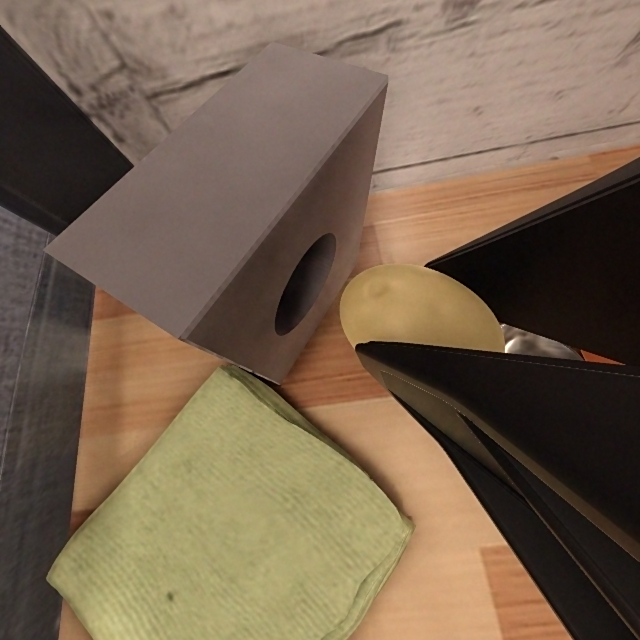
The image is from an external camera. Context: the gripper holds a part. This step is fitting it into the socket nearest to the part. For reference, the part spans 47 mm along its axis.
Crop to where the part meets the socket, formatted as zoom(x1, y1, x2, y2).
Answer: zoom(210, 90, 540, 420)
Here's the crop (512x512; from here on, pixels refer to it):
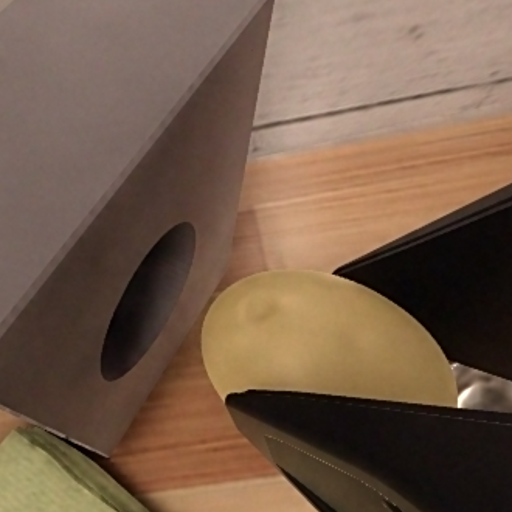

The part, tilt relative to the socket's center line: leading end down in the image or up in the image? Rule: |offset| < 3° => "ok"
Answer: ok

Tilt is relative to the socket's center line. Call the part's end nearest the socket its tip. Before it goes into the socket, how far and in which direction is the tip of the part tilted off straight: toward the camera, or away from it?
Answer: 10° toward the camera

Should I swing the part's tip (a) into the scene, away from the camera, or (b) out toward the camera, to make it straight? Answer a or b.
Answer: a

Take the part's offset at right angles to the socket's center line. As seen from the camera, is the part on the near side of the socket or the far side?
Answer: near

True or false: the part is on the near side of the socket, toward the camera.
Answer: True

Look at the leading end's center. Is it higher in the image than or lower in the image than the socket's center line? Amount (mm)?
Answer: higher, 4 mm
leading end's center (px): x=208, y=310
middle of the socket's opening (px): x=152, y=305
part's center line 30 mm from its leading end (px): x=353, y=385
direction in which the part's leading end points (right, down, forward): [-0.88, -0.46, 0.04]
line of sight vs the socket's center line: 72°

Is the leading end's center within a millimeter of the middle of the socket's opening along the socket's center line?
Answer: no
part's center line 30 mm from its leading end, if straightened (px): x=362, y=388
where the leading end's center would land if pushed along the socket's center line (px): x=156, y=283
